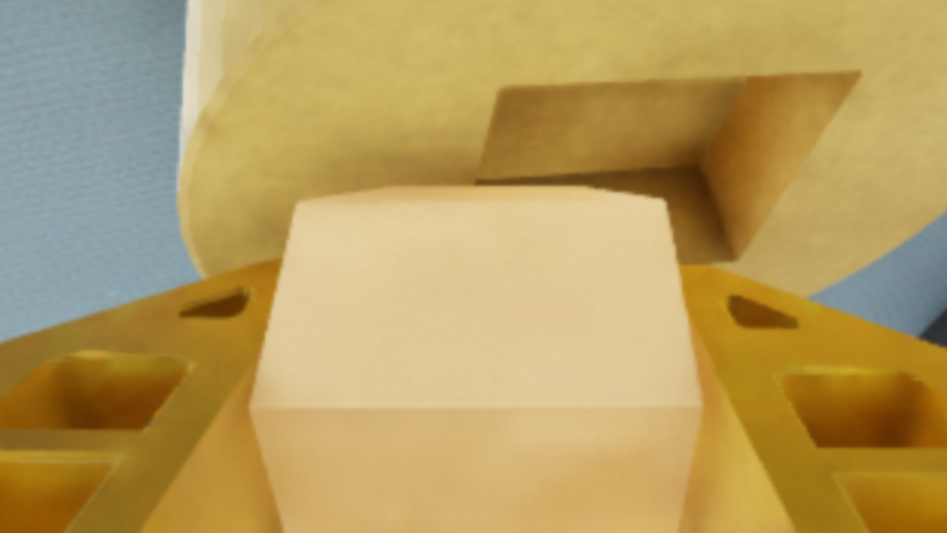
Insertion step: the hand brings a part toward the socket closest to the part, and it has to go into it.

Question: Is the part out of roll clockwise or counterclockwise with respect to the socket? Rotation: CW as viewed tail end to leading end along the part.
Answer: Counterclockwise
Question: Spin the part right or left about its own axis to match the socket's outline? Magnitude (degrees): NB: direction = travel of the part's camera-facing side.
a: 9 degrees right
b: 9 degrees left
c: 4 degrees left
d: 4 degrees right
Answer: a
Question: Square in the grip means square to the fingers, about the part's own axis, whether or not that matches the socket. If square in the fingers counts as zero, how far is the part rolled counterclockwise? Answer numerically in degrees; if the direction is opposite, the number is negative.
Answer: 0
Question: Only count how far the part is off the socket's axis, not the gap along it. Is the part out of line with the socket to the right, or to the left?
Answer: left
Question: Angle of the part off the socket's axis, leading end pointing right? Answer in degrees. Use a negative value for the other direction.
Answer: 8
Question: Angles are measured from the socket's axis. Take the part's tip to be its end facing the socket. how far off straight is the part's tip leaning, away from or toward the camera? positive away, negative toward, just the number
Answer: +13°
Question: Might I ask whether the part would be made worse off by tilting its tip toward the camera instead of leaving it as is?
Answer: No
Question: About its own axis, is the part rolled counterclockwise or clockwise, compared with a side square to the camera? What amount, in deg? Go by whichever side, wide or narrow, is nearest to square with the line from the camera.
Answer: 2 degrees counterclockwise
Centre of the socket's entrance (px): (639, 189)
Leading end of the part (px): (485, 272)
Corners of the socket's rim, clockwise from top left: (499, 86), (864, 70), (738, 261), (447, 289)
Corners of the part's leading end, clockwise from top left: (334, 178), (630, 176), (612, 352), (362, 353)
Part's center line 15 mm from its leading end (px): (482, 412)
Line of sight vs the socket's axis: 61 degrees
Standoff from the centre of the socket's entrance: 6 mm
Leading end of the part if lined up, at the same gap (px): (655, 237)
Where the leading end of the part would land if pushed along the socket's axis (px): (475, 222)
